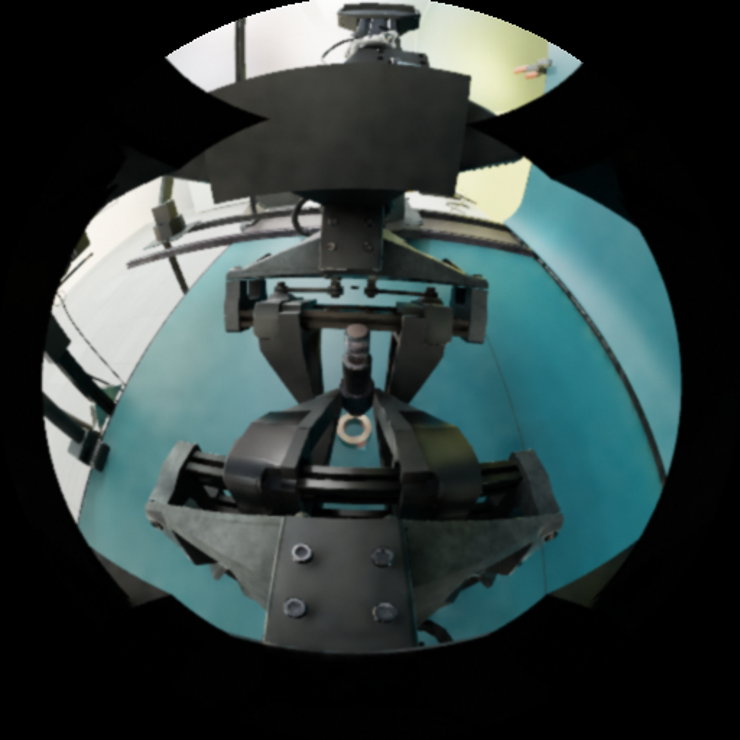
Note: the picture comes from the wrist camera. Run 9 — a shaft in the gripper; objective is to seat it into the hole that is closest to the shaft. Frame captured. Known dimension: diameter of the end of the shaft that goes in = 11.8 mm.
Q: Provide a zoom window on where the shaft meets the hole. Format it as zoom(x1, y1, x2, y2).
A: zoom(280, 330, 430, 480)
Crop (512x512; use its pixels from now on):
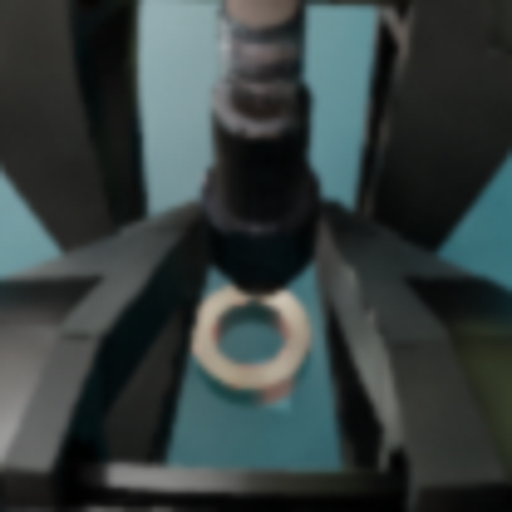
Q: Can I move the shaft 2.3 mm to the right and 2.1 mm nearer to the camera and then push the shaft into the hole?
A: No. That move goes the wrong way. Swing the shaft's top 2° nearer to the camera, pivoting on its bottom. Move the shaft 2.3 mm to the left and 2.1 mm nearer to the camera. Then guide it straight in.
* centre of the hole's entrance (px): (251, 333)
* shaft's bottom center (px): (259, 275)
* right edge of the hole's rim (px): (288, 331)
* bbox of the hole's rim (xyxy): [213, 300, 288, 367]
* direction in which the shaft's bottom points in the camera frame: [-0.04, 0.66, 0.75]
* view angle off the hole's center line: 26°
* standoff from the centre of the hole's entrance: 20.5 mm
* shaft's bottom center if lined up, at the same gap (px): (248, 285)
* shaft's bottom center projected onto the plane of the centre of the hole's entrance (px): (261, 324)
